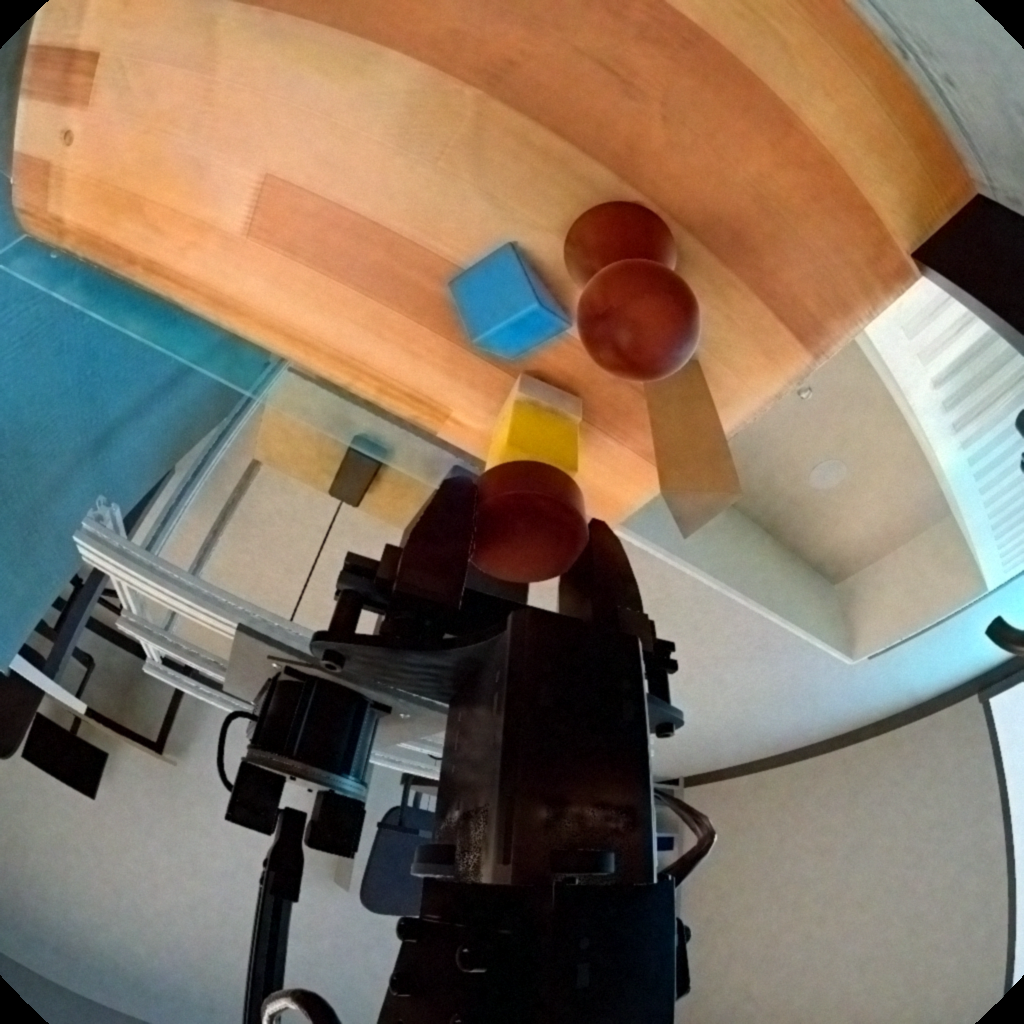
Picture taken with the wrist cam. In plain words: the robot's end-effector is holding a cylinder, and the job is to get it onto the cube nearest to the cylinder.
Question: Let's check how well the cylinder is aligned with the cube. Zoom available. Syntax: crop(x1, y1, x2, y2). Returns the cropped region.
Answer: crop(430, 380, 610, 560)
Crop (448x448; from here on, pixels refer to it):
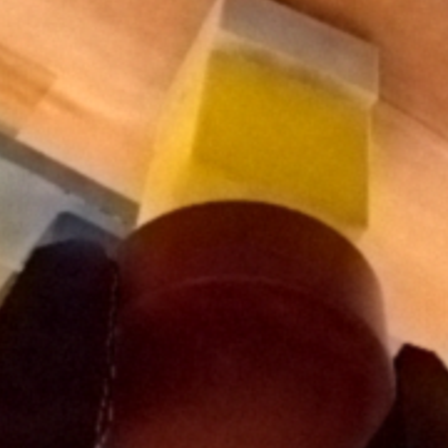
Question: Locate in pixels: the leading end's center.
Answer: x=236, y=319
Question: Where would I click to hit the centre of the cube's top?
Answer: x=242, y=258
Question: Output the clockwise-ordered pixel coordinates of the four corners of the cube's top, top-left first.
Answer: x=189, y=160, x=372, y=231, x=288, y=343, x=121, y=284
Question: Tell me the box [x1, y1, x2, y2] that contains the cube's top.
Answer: [121, 160, 372, 343]
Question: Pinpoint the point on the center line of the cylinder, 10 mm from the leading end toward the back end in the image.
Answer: x=235, y=368
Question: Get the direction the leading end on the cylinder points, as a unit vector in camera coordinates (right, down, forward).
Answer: [0.04, -0.65, 0.76]
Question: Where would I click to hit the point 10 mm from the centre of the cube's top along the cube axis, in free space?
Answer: x=236, y=308
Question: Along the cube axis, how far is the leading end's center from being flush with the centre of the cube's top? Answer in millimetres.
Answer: 16.3 mm
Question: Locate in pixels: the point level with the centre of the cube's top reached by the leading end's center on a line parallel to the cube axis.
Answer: x=247, y=236
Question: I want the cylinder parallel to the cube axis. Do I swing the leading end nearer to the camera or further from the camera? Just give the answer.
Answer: nearer
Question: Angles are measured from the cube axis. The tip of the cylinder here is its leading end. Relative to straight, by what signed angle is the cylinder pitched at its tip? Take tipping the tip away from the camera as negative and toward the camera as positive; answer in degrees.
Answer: -8°
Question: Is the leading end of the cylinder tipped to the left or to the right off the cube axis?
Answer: left
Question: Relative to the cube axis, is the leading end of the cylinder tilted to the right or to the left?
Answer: left
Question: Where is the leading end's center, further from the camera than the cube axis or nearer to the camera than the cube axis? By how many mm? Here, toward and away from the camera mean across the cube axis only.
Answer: 4.7 mm nearer
